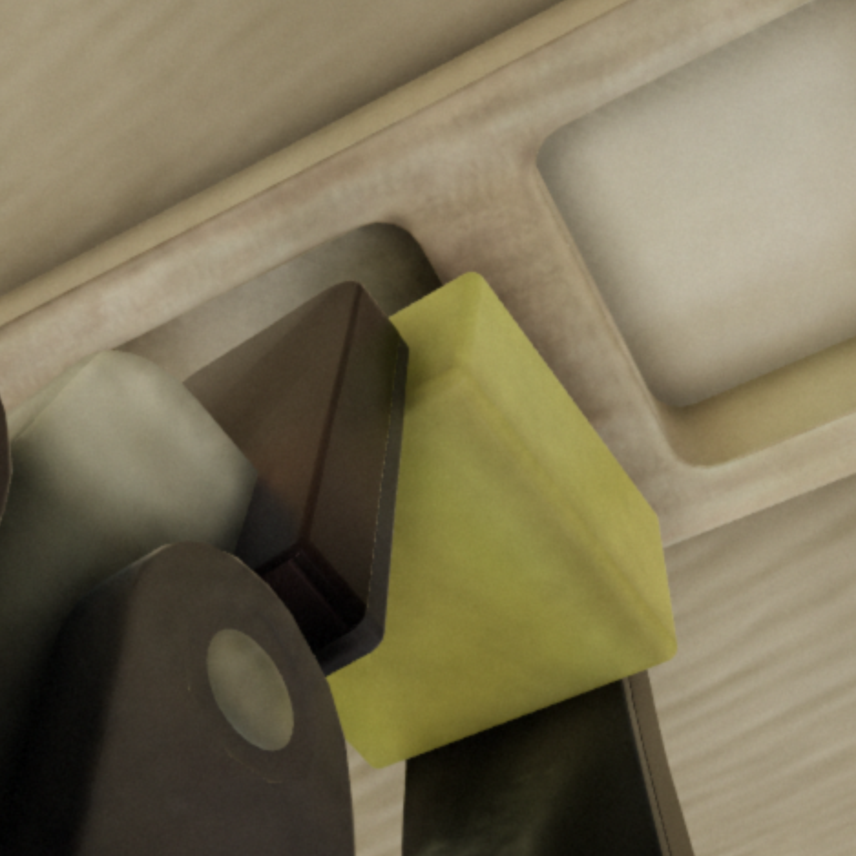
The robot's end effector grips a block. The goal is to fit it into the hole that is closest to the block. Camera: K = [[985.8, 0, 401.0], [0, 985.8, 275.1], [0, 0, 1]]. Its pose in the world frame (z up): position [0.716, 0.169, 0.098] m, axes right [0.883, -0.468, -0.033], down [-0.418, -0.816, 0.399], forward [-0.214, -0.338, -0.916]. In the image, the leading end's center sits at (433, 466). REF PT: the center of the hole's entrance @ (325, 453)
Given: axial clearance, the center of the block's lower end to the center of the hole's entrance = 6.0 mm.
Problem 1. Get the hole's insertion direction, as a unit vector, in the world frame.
[0.00, 0.00, -1.00]

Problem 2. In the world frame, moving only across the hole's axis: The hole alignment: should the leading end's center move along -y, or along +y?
+y

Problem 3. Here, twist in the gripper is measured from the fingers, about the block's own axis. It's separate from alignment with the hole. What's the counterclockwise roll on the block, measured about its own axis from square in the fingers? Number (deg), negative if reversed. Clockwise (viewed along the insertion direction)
1.2

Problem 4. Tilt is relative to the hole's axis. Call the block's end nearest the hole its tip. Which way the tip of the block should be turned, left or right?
It should be turned to the left.

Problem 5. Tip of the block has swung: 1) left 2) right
2

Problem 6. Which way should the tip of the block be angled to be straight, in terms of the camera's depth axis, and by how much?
Away from the camera, 3.4°

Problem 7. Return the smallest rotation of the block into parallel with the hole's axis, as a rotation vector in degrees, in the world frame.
[0, 6, 0]

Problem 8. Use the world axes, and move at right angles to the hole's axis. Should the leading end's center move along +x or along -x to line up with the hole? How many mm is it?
11.1 mm -x

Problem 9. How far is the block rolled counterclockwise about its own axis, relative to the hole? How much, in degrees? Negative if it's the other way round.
7.6

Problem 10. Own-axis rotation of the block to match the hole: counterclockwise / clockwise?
Clockwise

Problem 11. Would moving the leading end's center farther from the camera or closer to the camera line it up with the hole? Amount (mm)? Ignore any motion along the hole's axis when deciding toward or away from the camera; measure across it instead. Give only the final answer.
3.9 mm farther

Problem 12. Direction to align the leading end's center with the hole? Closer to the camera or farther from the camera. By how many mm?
3.9 mm farther
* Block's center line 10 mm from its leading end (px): (422, 537)
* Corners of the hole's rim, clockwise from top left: (57, 375), (401, 207), (579, 527), (264, 652)
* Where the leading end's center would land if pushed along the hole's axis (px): (433, 431)
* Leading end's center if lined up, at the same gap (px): (318, 488)
